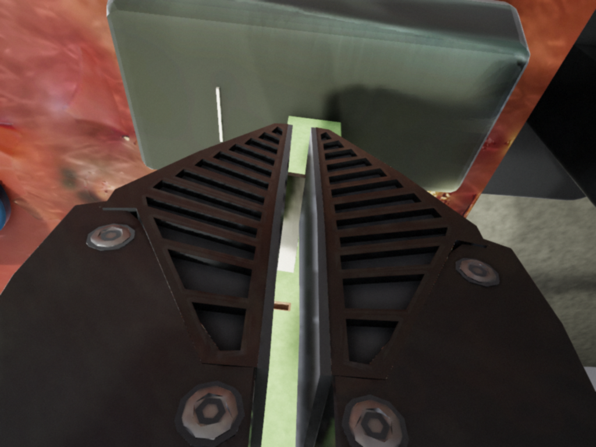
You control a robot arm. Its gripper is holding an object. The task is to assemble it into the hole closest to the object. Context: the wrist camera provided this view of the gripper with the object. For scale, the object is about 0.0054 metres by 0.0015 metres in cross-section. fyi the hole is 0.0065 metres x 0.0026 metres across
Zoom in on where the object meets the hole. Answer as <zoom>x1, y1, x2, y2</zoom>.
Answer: <zoom>200, 180, 370, 350</zoom>
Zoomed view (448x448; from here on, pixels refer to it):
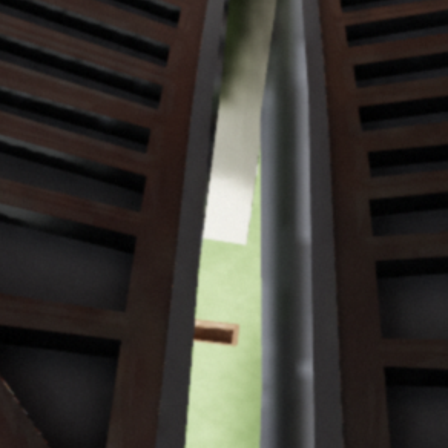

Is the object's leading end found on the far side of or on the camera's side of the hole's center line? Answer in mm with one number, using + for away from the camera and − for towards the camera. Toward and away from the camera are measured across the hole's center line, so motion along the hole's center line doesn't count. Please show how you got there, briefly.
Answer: Leading end at (224, 237), hole at (207, 331)
Gap along the axis ≈ 12.2 mm
Pushed straight in, it lands at (217, 294)
Its miss has a component of 37.9 px away from the camera
Scale that way ≈ 6.92 px/mm
Offset = 37.9 / 6.92 = 5.5 mm
Answer: +5.5

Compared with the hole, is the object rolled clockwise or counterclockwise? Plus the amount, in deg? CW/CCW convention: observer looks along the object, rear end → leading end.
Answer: 3° clockwise
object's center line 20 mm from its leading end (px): (239, 109)
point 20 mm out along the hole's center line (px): (217, 234)
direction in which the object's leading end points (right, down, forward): [-0.10, 0.75, 0.65]
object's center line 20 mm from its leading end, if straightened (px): (238, 121)
